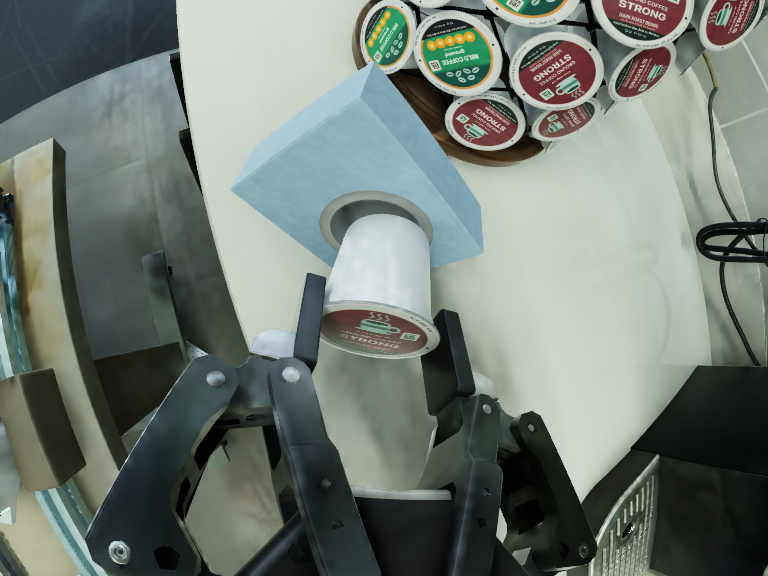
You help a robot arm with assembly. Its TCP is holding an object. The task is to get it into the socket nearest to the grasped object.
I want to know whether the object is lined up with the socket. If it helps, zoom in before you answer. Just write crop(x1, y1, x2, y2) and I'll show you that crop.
crop(270, 150, 490, 370)
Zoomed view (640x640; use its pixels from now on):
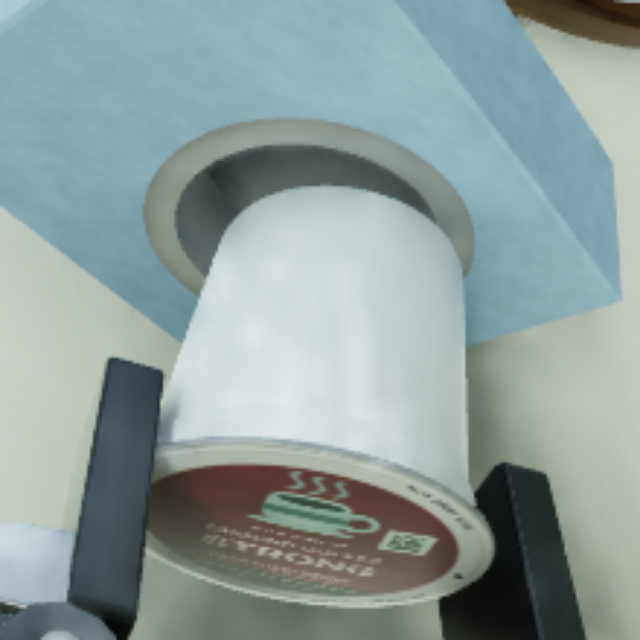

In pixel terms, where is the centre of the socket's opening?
[306, 239]

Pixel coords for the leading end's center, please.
[341, 263]

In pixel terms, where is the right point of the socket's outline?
[440, 261]

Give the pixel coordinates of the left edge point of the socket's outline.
[174, 219]

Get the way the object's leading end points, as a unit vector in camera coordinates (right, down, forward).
[0.14, -0.85, 0.50]

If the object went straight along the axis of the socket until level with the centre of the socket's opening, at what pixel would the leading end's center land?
[342, 257]

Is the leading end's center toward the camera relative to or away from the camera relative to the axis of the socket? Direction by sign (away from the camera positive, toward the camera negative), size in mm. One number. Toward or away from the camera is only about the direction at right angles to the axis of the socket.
2.7

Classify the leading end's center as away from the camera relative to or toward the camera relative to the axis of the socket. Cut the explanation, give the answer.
away

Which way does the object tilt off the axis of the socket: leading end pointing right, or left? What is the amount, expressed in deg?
right, 1.0°

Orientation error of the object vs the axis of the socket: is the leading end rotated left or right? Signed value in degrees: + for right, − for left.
1.0
